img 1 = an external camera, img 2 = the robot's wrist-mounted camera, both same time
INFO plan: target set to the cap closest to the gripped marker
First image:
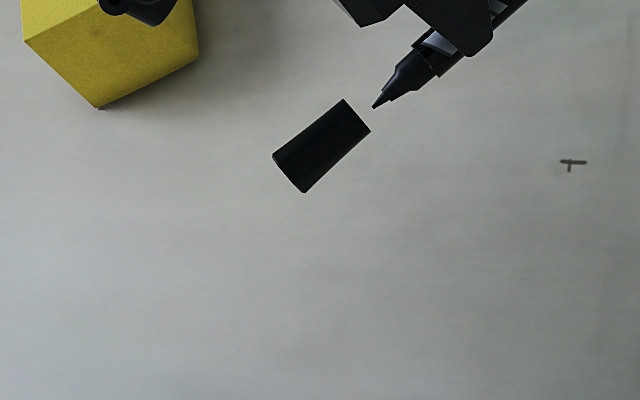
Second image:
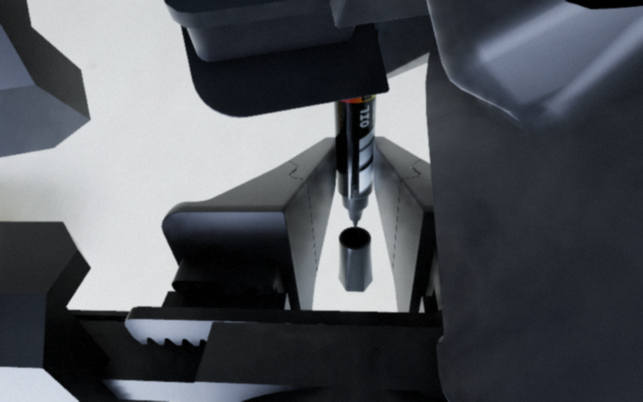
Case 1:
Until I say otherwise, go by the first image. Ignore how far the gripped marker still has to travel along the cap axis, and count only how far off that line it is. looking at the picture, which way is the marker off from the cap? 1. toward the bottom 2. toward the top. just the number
1
